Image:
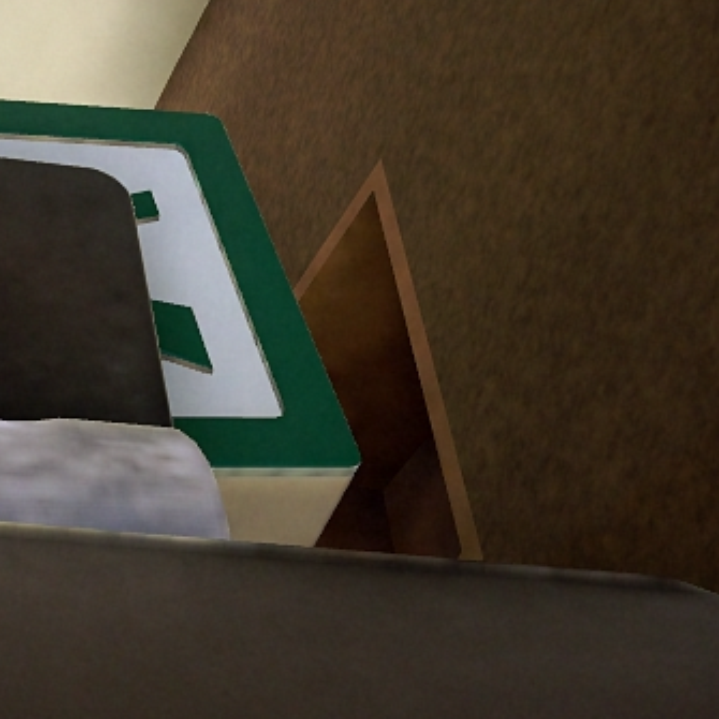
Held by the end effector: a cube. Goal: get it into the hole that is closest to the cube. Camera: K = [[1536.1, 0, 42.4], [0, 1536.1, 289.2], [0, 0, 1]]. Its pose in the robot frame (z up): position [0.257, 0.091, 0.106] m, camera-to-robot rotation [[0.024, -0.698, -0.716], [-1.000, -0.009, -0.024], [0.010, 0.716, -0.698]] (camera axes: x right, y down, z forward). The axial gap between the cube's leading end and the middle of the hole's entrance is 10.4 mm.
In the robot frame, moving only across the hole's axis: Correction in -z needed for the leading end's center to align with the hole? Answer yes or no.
yes
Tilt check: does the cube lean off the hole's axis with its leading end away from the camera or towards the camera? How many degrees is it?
away, 2 degrees
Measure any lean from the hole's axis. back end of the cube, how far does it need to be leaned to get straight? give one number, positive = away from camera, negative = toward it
+2°
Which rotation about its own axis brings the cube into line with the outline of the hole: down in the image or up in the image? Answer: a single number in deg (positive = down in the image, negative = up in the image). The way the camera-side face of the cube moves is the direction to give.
2
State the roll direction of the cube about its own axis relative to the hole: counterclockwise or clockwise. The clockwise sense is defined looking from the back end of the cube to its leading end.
counterclockwise
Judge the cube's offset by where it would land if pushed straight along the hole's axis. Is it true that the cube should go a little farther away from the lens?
Yes
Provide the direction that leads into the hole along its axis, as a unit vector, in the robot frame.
[-0.31, -0.95, 0.00]
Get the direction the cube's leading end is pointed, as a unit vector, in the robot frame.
[-0.20, -0.97, -0.17]
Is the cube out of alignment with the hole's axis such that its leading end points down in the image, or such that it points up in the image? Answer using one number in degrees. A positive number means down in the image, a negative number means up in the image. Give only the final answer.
-11
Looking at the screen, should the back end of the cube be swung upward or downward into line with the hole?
upward
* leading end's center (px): [212, 433]
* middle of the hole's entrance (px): [303, 491]
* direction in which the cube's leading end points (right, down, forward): [0.96, 0.03, 0.28]
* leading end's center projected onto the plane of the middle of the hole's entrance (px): [354, 464]
